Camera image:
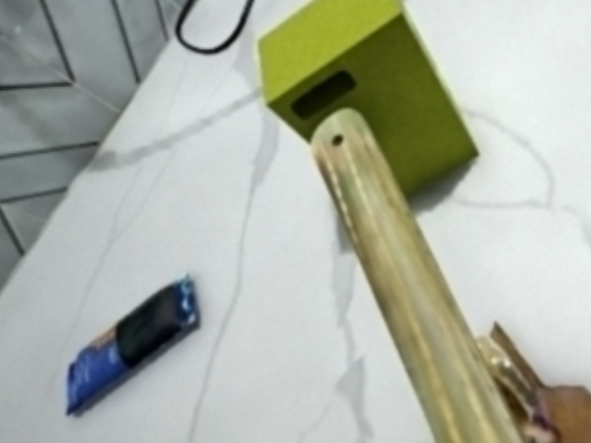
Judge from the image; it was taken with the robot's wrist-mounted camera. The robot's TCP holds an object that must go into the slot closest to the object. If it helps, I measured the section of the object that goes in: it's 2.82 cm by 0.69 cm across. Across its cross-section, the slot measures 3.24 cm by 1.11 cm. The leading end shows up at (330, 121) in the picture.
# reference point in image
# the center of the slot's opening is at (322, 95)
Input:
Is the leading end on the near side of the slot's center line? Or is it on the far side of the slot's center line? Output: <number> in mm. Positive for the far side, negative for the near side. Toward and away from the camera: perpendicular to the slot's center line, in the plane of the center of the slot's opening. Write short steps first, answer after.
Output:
Leading end at (330, 121), slot at (322, 95)
Gap along the axis ≈ 12.3 mm
Pushed straight in, it lands at (326, 103)
Its miss has a component of 8.8 px to the far side
Scale that way ≈ 1.93 px/mm
Offset = 8.8 / 1.93 = 4.6 mm
So: 4.6

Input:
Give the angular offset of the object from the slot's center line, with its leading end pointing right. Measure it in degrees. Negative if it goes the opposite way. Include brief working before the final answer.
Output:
Leading end at (330, 121)
50 mm back along its center line: (365, 195)
If it were straight, that would be at (349, 203)
The difference has a component of 17.3 px right
At about 2.54 px/mm, that's 17.3 / 2.54 = 6.8 mm
Its back end leans asin(6.8 / 50) = 8° that way, so its leading end points left
So: -8

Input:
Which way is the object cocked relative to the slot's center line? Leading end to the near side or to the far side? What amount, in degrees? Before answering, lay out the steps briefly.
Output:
Leading end at (330, 121)
50 mm back along its center line: (365, 195)
If it were straight, that would be at (349, 203)
The difference has a component of 4.1 px to the near side
At about 1.69 px/mm, that's 4.1 / 1.69 = 2.4 mm
Its back end leans asin(2.4 / 50) = 3° that way, so its leading end points to the far side
So: 3° to the far side
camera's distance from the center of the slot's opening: 21.4 cm
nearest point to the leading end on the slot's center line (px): (326, 112)
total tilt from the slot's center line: 8°
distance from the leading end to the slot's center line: 4.6 mm
